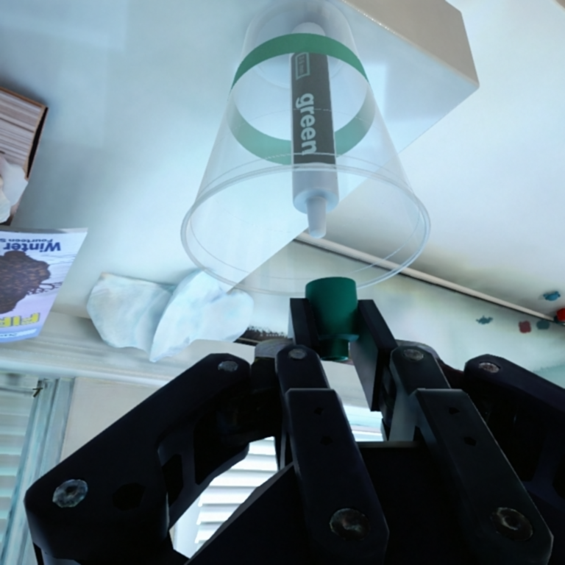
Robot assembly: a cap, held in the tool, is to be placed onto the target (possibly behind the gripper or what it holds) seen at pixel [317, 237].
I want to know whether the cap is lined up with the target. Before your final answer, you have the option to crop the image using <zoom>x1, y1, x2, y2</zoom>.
<zoom>260, 210, 460, 410</zoom>
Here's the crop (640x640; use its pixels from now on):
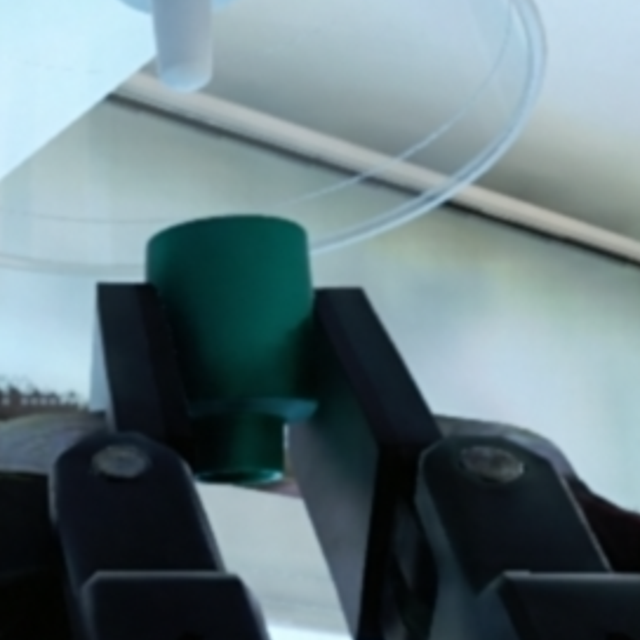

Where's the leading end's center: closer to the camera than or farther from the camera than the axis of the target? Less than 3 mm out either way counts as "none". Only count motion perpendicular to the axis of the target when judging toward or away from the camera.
farther

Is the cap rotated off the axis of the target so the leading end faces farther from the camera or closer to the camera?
closer

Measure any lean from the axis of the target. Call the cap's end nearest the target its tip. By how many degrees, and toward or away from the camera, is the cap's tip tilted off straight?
7 degrees, toward the camera.
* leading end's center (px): [225, 236]
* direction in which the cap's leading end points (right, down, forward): [-0.01, -0.95, 0.32]
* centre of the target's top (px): [185, 87]

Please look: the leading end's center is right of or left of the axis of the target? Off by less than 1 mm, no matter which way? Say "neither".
right

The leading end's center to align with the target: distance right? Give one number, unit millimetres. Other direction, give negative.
-3.7

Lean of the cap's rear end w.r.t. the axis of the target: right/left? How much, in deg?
left, 1°

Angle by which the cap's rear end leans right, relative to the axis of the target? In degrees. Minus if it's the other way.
-1
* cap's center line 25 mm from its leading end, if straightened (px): [237, 450]
